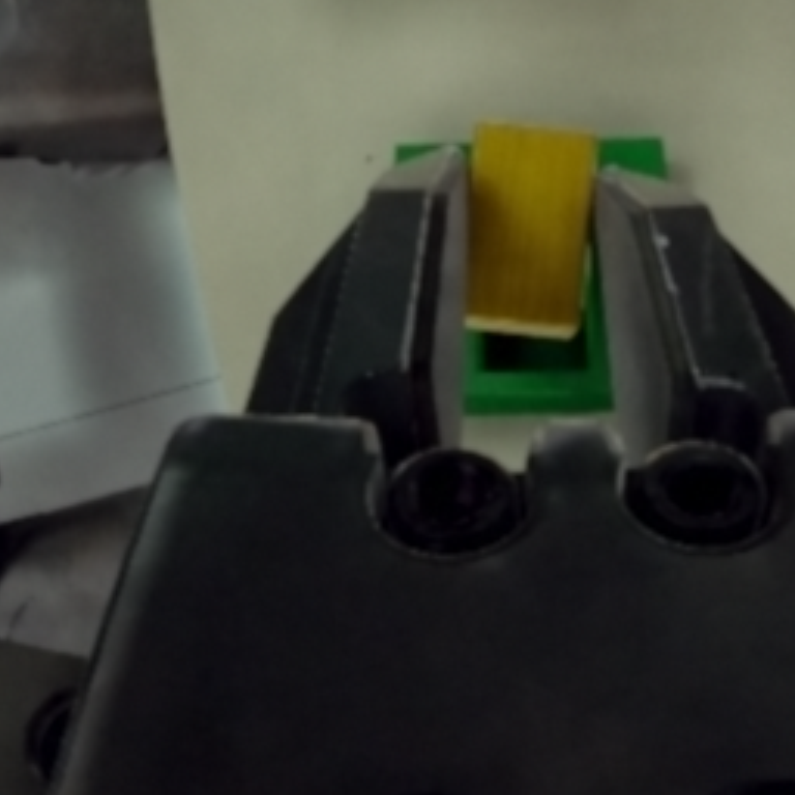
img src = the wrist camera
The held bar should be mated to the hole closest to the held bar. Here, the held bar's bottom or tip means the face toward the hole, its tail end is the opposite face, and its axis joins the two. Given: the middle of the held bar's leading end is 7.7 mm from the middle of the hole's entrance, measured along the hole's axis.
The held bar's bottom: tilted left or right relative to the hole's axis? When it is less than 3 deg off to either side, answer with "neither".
neither

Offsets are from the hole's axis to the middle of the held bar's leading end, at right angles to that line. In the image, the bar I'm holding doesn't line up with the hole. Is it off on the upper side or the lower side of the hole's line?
upper

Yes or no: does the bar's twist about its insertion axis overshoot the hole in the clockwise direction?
Yes

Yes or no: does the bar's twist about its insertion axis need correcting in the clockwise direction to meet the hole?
No

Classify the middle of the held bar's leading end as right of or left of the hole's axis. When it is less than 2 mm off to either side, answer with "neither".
neither
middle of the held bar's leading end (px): [526, 241]
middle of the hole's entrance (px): [532, 280]
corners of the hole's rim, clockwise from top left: [471, 191], [587, 188], [594, 370], [475, 374]
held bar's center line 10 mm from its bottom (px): [526, 228]
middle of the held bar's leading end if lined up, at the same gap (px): [531, 274]
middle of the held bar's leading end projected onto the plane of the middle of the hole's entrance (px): [527, 249]
